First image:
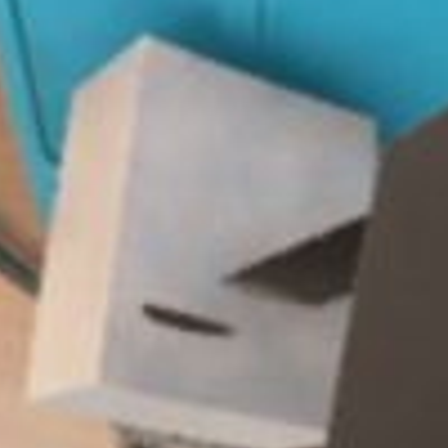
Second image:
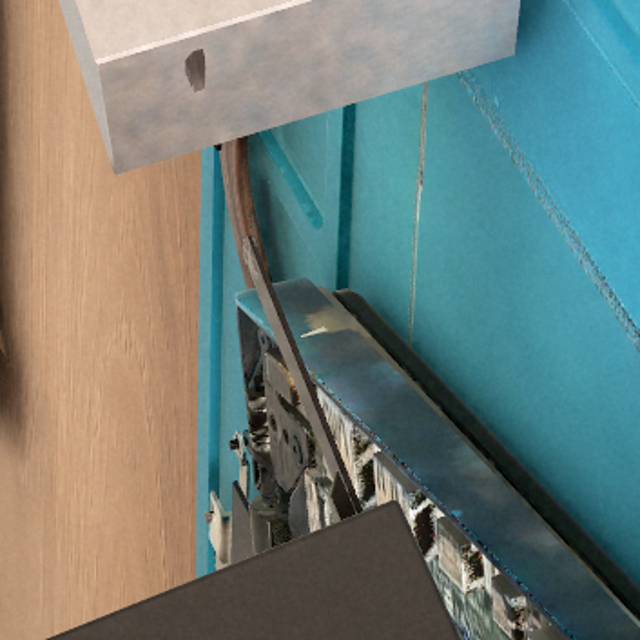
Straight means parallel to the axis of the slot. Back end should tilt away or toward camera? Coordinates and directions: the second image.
toward
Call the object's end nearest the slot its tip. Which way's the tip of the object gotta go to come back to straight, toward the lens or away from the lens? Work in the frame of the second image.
Away
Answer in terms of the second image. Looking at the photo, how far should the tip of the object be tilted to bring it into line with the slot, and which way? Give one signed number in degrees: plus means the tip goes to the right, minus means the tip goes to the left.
3°
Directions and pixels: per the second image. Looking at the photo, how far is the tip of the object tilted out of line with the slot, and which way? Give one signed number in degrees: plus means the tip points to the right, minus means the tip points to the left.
-3°
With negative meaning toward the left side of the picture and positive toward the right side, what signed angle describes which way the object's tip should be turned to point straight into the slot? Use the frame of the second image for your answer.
+3°
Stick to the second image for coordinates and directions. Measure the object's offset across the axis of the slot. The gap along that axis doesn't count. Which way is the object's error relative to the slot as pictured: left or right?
Left
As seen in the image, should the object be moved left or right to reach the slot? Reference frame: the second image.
Right
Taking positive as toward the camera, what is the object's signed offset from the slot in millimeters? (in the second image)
+1.8 mm
